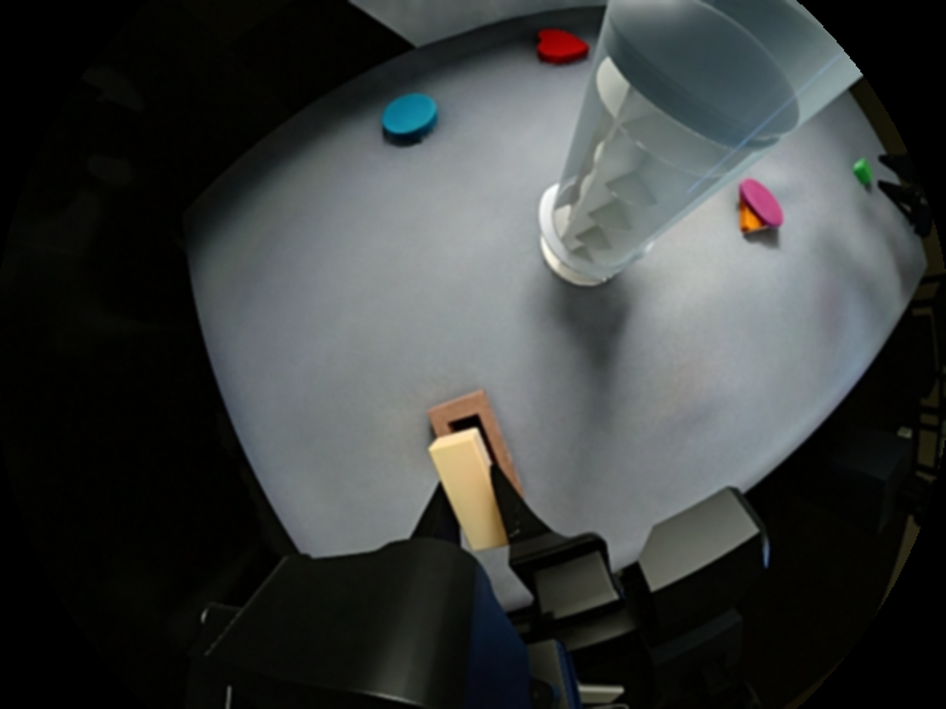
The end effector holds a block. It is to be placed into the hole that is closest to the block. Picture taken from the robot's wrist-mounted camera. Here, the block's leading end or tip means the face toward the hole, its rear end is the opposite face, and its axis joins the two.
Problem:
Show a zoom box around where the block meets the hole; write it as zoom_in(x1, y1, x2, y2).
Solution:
zoom_in(350, 340, 590, 580)
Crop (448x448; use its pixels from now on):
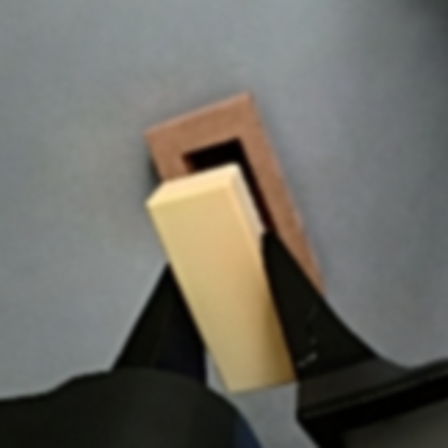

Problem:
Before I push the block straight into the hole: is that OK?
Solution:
Not yet. Shift the block 4.8 mm left and 12.7 mm to the far side. Then guide it straight in.
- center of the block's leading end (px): (238, 267)
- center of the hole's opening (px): (238, 213)
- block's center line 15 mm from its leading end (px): (233, 287)
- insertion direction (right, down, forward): [0.10, -0.02, 0.99]
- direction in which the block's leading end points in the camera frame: [0.10, 0.02, 0.99]

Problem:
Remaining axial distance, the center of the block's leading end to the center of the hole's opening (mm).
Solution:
Hard to tell from this far: probably 68 to 95 mm. A closer look would settle it.
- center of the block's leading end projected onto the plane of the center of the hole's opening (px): (256, 188)
